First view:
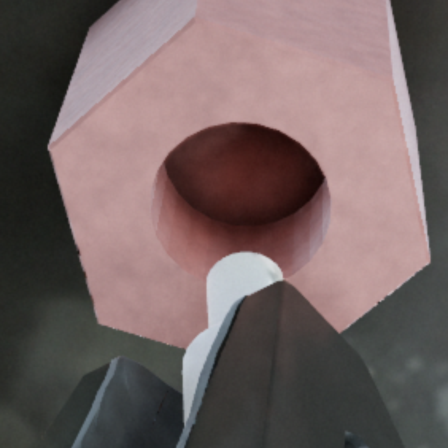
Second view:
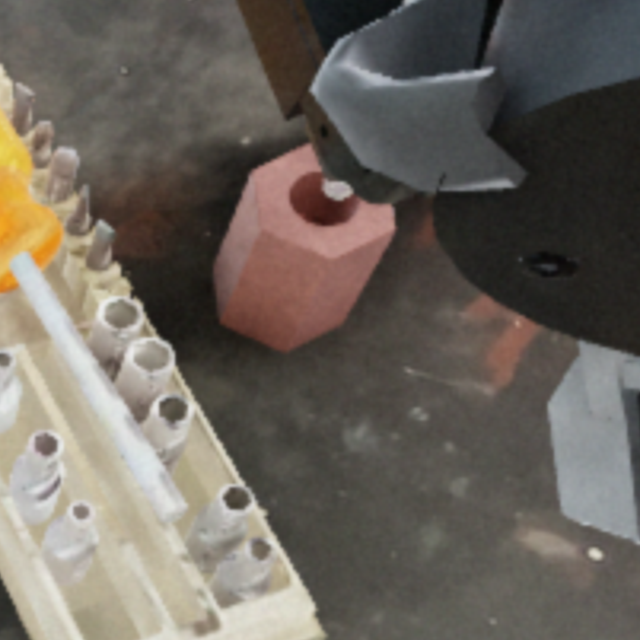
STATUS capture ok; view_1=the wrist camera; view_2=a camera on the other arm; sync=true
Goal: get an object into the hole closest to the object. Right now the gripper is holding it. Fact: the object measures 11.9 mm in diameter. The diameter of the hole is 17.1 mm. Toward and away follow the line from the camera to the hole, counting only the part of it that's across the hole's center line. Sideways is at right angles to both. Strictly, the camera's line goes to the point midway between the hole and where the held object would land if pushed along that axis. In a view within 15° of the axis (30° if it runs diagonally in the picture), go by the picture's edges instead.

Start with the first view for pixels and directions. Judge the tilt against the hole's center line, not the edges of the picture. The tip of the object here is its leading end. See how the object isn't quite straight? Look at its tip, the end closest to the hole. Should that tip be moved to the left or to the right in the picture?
Right

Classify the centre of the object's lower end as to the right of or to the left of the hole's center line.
Right

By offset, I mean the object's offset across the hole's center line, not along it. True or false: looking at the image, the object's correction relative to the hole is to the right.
False

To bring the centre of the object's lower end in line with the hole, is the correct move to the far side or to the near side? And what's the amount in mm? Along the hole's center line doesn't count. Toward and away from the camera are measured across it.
Near side, 3.6 mm

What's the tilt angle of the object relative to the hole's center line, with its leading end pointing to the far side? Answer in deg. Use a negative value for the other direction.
-15.8

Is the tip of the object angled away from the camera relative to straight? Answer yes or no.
no
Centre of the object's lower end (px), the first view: [244, 278]
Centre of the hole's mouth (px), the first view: [240, 207]
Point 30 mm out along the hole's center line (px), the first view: [225, 355]
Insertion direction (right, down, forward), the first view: [0.06, -0.42, 0.91]
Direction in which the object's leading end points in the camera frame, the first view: [-0.03, -0.66, 0.75]
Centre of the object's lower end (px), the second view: [337, 186]
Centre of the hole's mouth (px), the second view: [324, 198]
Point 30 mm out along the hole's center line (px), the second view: [371, 102]
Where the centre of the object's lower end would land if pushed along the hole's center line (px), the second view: [325, 210]
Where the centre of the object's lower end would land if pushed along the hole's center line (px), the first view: [247, 242]
